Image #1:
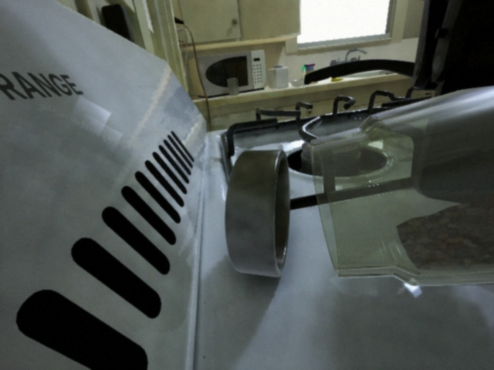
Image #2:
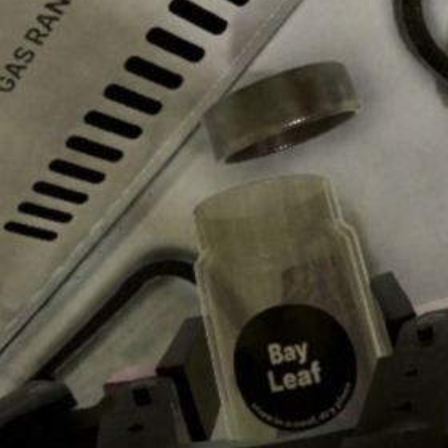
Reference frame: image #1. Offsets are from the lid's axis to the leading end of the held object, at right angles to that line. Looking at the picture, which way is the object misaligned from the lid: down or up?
Up
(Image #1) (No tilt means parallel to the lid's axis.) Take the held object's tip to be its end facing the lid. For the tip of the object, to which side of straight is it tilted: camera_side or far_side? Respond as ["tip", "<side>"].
["tip", "far_side"]
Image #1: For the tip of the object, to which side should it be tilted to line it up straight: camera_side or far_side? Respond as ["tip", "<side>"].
["tip", "camera_side"]
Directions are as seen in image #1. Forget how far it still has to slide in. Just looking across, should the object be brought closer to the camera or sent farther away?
farther away
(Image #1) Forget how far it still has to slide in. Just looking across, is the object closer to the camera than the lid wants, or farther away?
closer
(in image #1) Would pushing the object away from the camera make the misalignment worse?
No
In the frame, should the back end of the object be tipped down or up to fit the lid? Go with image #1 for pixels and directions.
down
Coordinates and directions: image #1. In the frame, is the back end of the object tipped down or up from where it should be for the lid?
up
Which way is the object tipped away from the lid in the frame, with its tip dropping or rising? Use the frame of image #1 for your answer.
dropping
